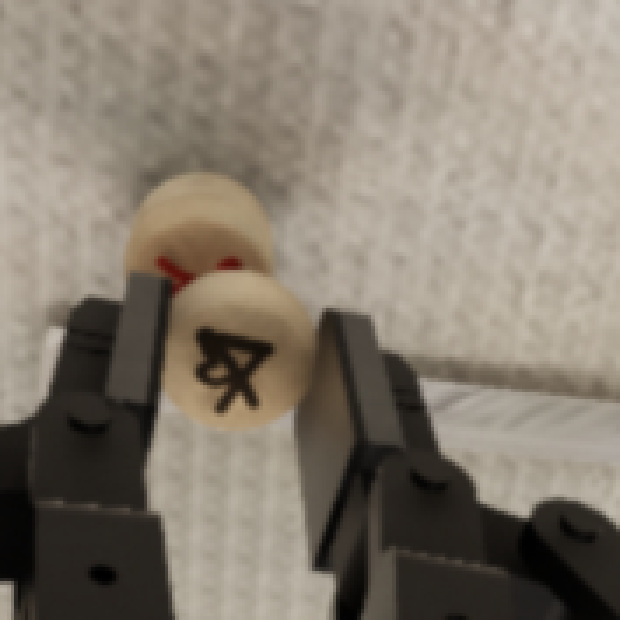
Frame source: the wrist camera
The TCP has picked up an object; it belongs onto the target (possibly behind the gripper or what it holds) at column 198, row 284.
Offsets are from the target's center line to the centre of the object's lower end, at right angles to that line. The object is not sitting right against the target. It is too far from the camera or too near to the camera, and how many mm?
Too far from the camera, by 4 mm.
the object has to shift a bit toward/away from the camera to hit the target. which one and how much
toward, 4 mm
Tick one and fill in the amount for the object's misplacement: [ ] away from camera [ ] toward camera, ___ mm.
Away from camera, 4 mm
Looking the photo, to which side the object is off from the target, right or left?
Right
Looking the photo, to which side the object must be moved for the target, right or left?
Left
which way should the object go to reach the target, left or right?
left
